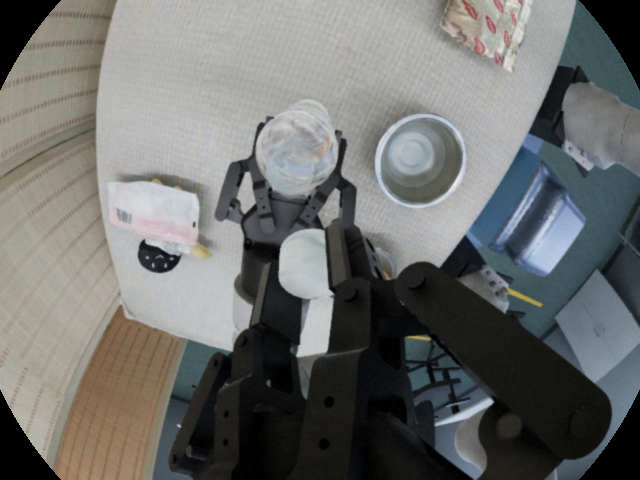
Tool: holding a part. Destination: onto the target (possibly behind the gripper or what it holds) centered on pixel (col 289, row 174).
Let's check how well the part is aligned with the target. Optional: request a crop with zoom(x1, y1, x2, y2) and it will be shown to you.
zoom(210, 100, 420, 310)
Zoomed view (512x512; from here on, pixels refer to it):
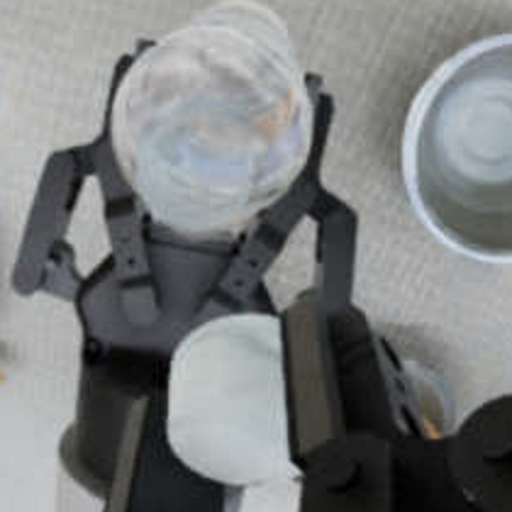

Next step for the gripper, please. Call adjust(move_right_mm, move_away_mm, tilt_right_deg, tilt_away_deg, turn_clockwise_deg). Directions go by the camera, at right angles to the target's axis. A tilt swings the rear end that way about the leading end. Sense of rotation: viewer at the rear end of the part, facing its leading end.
adjust(-16.1, -26.3, -3, -4, 0)
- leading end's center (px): (249, 376)
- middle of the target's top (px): (193, 180)
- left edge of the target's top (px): (136, 174)
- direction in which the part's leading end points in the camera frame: [-0.05, -0.65, 0.76]
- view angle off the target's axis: 21°
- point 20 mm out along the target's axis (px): (182, 218)
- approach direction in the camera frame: [-0.01, -0.59, 0.81]
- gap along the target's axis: 0.0310 m
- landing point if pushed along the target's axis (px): (251, 292)
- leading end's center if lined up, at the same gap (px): (175, 245)
